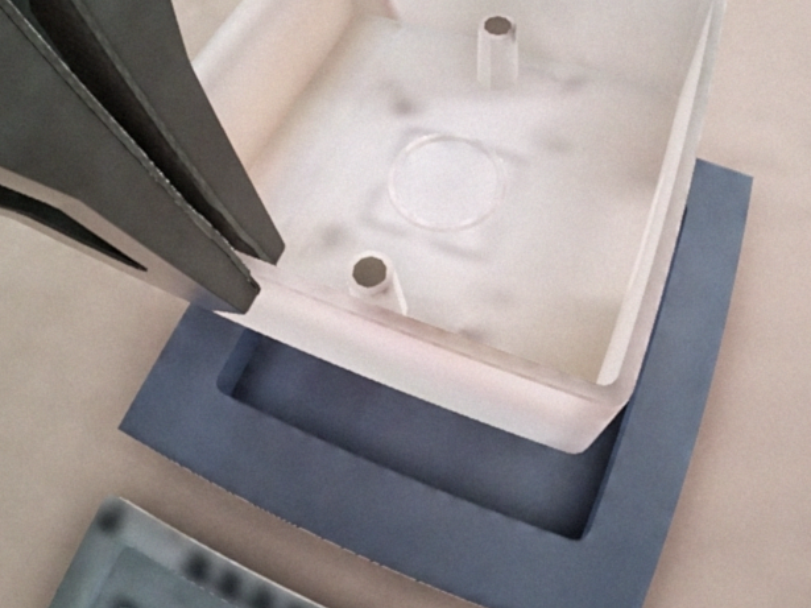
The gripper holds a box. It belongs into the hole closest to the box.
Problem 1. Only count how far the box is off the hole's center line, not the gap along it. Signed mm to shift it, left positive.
-3.1 mm
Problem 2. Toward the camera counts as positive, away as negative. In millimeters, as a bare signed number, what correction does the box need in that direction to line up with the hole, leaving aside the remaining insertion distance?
9.6
